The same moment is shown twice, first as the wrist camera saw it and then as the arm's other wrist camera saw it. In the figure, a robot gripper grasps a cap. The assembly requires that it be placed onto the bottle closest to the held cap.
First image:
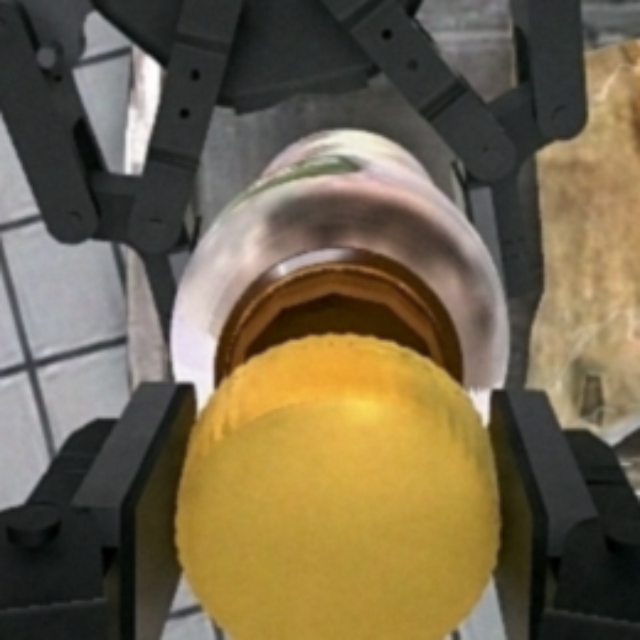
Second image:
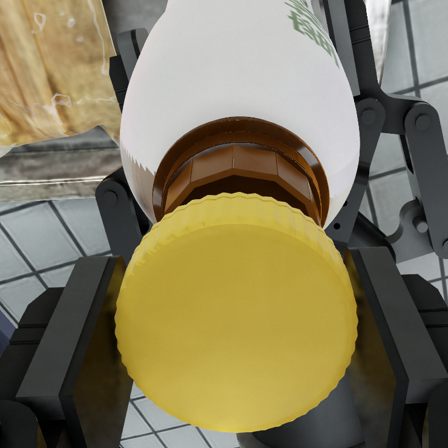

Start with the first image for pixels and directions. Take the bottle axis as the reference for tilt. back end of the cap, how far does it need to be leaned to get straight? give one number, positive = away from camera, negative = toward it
-16°
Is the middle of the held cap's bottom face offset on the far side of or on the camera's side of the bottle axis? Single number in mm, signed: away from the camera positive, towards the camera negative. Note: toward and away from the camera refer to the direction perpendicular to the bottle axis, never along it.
3.2
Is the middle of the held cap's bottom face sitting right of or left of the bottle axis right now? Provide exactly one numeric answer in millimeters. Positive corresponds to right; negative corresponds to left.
0.6
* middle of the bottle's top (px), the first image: (337, 398)
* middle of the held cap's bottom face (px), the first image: (340, 473)
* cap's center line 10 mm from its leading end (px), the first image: (338, 522)
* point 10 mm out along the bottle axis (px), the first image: (337, 417)
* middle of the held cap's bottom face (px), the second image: (238, 302)
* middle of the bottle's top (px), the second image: (242, 242)
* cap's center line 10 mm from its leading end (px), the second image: (237, 328)
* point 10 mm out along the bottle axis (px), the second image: (242, 271)
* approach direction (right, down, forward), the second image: [-0.05, -0.68, 0.73]
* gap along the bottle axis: 23.4 mm
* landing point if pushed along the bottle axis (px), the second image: (238, 229)
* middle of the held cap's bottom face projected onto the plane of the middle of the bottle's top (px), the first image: (341, 420)
